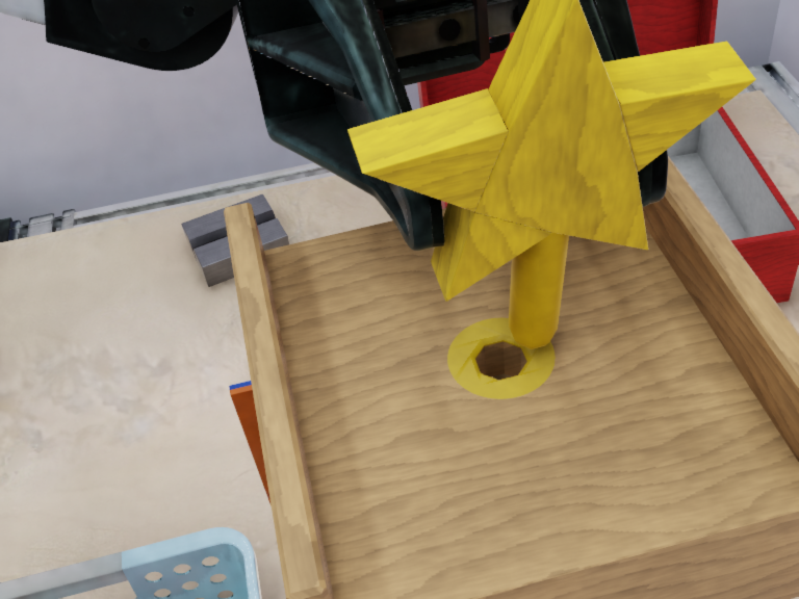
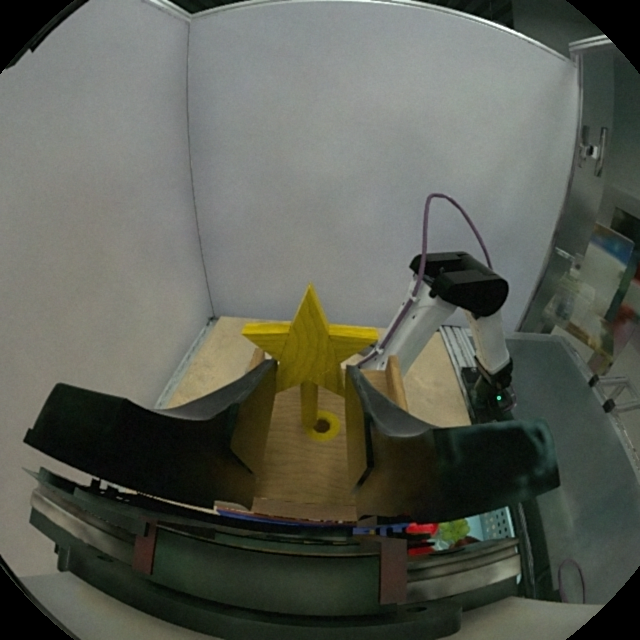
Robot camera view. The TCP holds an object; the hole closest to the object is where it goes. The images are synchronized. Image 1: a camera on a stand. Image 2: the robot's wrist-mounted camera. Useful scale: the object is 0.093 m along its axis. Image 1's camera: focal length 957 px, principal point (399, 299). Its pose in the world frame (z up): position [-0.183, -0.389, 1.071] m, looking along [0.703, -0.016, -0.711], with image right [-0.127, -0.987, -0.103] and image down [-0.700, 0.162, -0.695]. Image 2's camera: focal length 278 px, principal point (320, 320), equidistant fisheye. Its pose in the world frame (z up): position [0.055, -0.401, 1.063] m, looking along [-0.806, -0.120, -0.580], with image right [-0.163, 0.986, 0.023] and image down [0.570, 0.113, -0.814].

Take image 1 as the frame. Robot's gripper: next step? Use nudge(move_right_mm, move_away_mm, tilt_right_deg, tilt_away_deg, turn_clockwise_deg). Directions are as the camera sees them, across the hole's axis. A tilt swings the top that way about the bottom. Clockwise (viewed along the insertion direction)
nudge(-7.1, -3.6, -3, 8, 0)
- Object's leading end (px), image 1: (532, 334)
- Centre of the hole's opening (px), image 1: (500, 356)
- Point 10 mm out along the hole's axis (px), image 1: (499, 326)
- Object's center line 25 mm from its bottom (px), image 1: (538, 264)
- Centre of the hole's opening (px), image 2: (321, 425)
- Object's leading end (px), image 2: (309, 423)
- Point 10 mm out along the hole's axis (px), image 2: (322, 416)
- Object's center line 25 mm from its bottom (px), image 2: (309, 395)
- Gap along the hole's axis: 0.0034 m
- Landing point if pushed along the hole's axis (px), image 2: (309, 426)
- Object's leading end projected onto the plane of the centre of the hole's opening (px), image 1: (532, 344)
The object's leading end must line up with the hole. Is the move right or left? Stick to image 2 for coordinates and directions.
Right
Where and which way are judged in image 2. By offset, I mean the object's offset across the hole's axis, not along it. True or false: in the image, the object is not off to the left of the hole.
False
